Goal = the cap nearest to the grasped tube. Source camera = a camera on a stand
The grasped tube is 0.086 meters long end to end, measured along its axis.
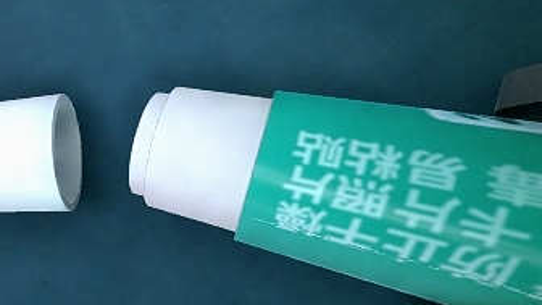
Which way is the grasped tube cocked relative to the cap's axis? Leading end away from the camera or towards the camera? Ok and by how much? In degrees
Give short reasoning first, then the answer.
If it were straight, the grasped tube would be seen about 87° from end-on
It's seen about 76° from end-on
Its rear end leans 87 - 76 = 11° towards the camera, so its leading end points away from the camera
Answer: Away, 11 degrees
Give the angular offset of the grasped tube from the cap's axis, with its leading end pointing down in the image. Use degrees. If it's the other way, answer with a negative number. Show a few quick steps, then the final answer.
Leading end at [147, 143]
30 mm back along its center line: [359, 189]
If it were straight, that would be at [353, 128]
The difference has a component of 58.4 px down in the image
At about 6.82 px/mm, that's 58.4 / 6.82 = 8.6 mm
Its rear end leans asin(8.6 / 30) = 17° that way, so its leading end points up in the image
Answer: -17
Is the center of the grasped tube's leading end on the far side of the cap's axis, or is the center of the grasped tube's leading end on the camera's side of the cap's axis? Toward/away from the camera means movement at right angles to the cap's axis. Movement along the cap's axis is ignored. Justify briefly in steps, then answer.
Leading end at [147, 143], cap at [69, 152]
Gap along the axis ≈ 16.4 mm
Pushed straight in, it lands at [60, 150]
Its miss has a component of 9.2 px towards the camera
Scale that way ≈ 1.26 px/mm
Offset = 9.2 / 1.26 = 7.3 mm
Answer: Camera's side
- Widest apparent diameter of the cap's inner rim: 101 px
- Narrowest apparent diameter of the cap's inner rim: 25 px
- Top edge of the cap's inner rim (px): [65, 101]
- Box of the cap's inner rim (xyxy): [54, 101, 81, 202]
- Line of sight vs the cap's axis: 76 degrees
